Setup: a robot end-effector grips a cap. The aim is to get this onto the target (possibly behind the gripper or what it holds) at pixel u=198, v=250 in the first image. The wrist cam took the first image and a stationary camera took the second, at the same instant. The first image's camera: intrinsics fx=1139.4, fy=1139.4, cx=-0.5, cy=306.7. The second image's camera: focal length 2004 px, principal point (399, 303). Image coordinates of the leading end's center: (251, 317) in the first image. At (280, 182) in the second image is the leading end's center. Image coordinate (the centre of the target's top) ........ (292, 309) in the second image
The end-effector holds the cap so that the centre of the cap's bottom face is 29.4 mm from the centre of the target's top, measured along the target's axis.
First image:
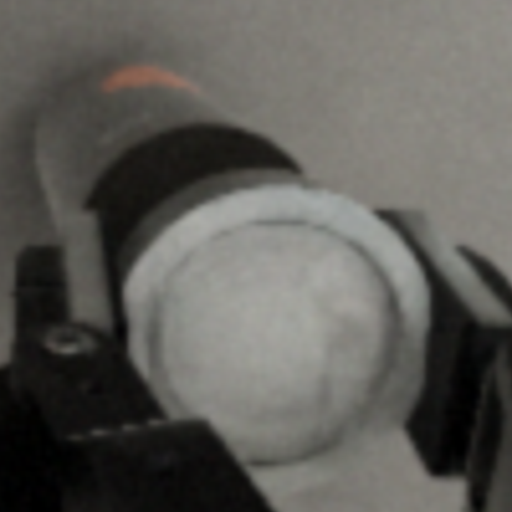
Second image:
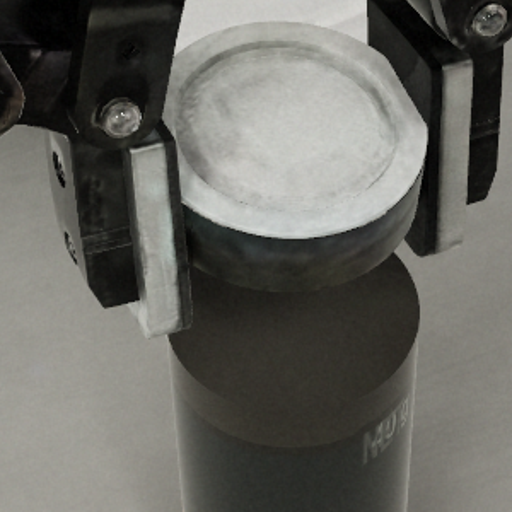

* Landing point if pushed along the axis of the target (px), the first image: (206, 256)
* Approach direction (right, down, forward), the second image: [-0.04, 0.62, 0.78]
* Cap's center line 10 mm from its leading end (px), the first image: (267, 340)
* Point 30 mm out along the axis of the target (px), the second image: (291, 181)
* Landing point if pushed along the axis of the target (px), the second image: (282, 306)

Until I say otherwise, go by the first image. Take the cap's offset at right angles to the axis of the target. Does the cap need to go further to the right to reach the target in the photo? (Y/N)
N

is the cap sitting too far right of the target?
yes

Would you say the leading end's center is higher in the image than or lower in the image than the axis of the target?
Lower

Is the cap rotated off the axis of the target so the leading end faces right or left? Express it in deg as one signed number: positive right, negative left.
3
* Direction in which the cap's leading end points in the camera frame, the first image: [0.02, -0.27, 0.96]

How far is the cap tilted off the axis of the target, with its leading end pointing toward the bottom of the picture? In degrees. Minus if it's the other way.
3
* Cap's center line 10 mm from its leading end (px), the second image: (285, 136)
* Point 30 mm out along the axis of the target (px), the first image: (244, 312)

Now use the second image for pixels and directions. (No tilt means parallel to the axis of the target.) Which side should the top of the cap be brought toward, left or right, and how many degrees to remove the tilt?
Left, 4°

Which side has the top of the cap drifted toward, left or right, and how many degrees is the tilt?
Right, 4°

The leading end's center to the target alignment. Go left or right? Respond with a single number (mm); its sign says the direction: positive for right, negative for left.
1.6

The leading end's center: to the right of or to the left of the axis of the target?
Left
